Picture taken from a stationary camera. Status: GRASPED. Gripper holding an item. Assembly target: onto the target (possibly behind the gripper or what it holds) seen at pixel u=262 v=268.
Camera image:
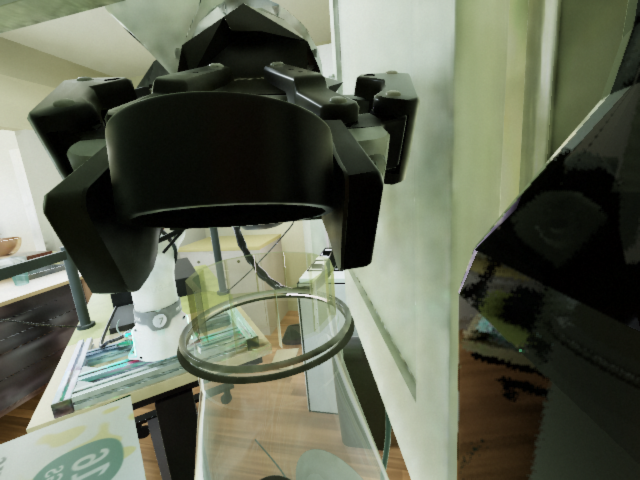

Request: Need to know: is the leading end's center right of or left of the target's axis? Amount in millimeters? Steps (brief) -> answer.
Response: Leading end at (235, 220), target at (262, 268)
Gap along the axis ≈ 12.8 mm
Pushed straight on, it lands at (244, 282)
Its miss has a component of 19.4 px left
Scale that way ≈ 4.73 px/mm
Offset = 19.4 / 4.73 = 4.1 mm
Answer: left, 4.1 mm

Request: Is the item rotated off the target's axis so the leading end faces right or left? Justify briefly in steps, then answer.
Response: Leading end at (235, 220)
10 mm back along its center line: (232, 168)
If it were straight, that would be at (228, 166)
The difference has a component of 3.3 px right
At about 5.46 px/mm, that's 3.3 / 5.46 = 0.6 mm
Its back end leans asin(0.6 / 10) = 3° that way, so its leading end points left
Answer: left

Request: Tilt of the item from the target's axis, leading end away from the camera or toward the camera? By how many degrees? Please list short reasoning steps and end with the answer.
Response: If it were straight, the item would be seen about 84° from end-on
It's seen about 95° from end-on
Its back end leans 95 - 84 = 11° away from the camera, so its leading end points toward the camera
Answer: toward, 11°

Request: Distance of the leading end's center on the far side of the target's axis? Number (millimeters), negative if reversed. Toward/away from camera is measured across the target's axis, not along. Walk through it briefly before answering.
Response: Leading end at (235, 220), target at (262, 268)
Gap along the axis ≈ 12.8 mm
Pushed straight on, it lands at (244, 282)
Its miss has a component of 12.0 px toward the camera
Scale that way ≈ 1.32 px/mm
Offset = 12.0 / 1.32 = 9.1 mm
Answer: -9.1
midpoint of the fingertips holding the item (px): (232, 246)
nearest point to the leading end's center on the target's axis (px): (255, 213)
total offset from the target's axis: 9.9 mm
